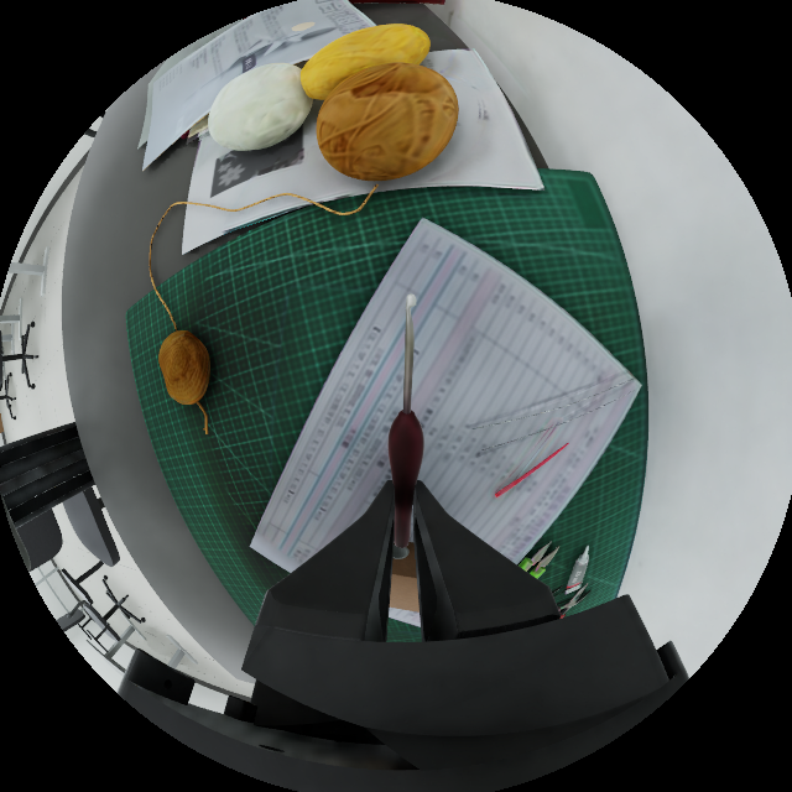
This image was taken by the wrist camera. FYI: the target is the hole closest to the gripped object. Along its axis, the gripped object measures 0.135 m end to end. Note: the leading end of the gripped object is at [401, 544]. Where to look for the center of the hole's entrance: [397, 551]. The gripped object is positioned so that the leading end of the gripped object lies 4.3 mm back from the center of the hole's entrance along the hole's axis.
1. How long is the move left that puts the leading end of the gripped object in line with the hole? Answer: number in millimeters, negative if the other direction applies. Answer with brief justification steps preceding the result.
Leading end at [401, 544], hole at [397, 551]
Gap along the axis ≈ 4.3 mm
Pushed straight in, it lands at [401, 548]
Its miss has a component of 3.3 px right
Scale that way ≈ 1.75 px/mm
Offset = 3.3 / 1.75 = 1.9 mm
Final answer: 1.9

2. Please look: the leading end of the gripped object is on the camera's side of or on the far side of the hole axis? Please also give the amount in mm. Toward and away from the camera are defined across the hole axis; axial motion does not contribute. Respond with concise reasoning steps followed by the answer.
Leading end at [401, 544], hole at [397, 551]
Gap along the axis ≈ 4.3 mm
Pushed straight in, it lands at [401, 548]
Its miss has a component of 3.0 px away from the camera
Scale that way ≈ 1.4 px/mm
Offset = 3.0 / 1.4 = 2.1 mm
Final answer: 2.1 mm to the far side

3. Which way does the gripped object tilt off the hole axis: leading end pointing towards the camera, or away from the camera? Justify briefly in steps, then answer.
If it were straight, the gripped object would be seen about 34° from end-on
It's seen about 22° from end-on
Its back end leans 34 - 22 = 12° towards the camera, so its leading end points away from the camera
Final answer: away
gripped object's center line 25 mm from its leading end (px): [402, 526]
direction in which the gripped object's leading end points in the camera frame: [0.00, 0.79, 0.61]
